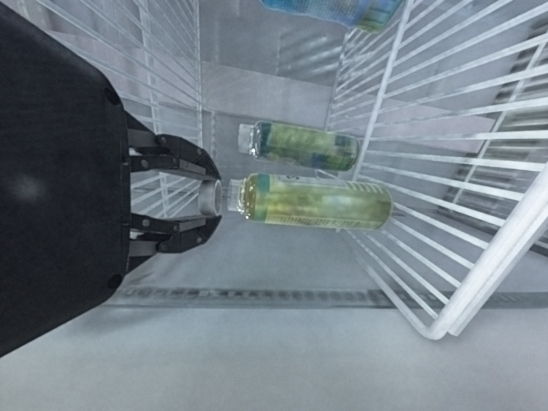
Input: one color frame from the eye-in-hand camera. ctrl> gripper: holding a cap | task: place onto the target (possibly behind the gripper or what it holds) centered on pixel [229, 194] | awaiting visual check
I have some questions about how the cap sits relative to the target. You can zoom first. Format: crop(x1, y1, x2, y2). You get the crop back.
crop(150, 150, 250, 250)
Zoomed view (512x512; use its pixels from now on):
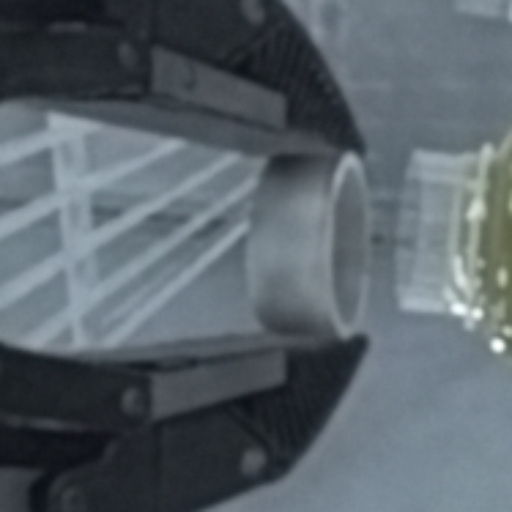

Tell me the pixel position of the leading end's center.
[351, 246]

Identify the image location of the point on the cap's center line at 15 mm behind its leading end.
[278, 244]

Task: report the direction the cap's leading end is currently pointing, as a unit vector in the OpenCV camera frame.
[0.99, 0.03, 0.13]

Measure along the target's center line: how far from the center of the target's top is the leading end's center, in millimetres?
12 mm

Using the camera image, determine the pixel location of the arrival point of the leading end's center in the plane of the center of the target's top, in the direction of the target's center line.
[409, 251]

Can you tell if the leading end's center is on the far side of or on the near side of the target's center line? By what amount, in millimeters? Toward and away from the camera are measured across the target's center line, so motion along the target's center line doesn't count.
Unclear from this view: probably between 5 mm to the near side and 12 mm to the far side. A closer look or another angle would help.

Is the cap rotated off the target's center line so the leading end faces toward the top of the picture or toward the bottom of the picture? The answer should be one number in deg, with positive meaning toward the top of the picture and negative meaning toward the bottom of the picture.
+3.4

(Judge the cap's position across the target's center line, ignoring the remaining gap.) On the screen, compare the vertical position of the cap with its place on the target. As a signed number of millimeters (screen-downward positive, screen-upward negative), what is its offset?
+5 mm
